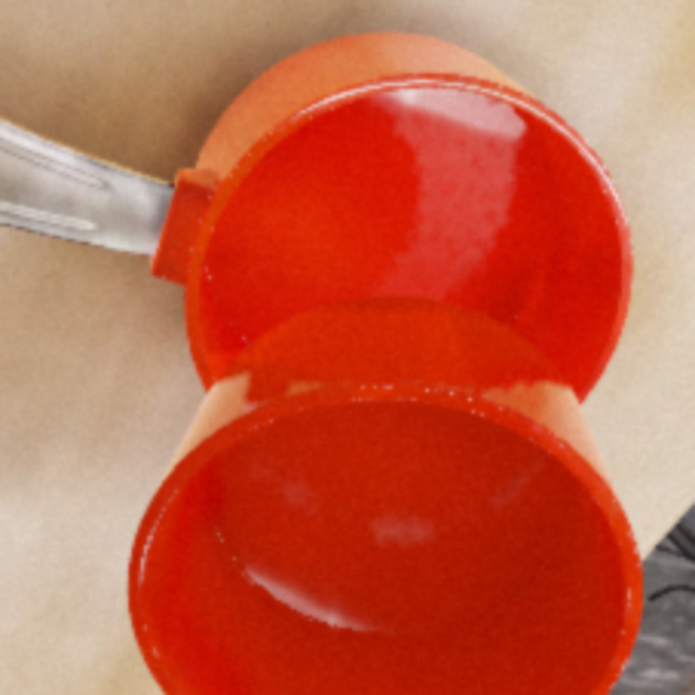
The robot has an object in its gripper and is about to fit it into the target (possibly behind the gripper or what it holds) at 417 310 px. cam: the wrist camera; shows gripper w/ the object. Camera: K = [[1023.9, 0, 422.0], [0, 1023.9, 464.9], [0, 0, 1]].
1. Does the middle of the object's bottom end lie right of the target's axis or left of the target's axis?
left
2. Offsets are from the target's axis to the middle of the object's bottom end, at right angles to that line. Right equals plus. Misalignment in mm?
-13 mm
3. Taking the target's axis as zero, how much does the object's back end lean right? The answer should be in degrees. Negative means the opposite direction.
-9
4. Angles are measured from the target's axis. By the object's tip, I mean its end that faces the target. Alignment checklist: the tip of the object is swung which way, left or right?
right
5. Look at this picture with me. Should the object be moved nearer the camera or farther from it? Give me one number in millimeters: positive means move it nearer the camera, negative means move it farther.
+13 mm
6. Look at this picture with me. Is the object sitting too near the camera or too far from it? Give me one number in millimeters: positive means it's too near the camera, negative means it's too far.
-13 mm
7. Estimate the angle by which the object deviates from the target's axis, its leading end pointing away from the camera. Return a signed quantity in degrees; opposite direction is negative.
8
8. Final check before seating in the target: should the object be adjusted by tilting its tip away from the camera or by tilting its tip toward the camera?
It should be adjusted by tilting its tip 8° toward the camera.
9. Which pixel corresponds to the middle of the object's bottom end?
(392, 481)
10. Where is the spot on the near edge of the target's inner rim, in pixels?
(343, 103)
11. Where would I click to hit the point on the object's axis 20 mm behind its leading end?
(390, 558)
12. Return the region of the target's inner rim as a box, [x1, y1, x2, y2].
[197, 90, 619, 486]
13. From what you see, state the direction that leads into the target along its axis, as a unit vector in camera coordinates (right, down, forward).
[-0.21, -0.56, 0.81]
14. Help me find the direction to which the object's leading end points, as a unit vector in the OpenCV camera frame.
[-0.01, -0.49, 0.87]
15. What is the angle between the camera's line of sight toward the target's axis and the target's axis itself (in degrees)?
28 deg
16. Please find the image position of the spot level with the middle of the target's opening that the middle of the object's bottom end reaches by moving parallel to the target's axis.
(366, 401)
